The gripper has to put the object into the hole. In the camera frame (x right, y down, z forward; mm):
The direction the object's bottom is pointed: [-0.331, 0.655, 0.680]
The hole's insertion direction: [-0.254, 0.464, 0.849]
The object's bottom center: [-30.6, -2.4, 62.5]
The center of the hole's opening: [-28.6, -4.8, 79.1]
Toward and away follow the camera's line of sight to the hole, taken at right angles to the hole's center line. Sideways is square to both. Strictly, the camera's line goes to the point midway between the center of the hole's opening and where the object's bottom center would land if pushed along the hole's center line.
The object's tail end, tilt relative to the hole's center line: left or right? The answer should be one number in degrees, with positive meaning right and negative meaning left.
+9.6
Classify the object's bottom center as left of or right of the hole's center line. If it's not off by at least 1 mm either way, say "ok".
left
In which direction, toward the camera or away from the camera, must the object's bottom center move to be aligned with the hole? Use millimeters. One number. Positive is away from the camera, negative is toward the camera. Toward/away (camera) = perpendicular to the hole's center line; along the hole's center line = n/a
+7.7
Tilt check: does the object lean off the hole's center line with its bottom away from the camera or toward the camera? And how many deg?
toward, 11.9°
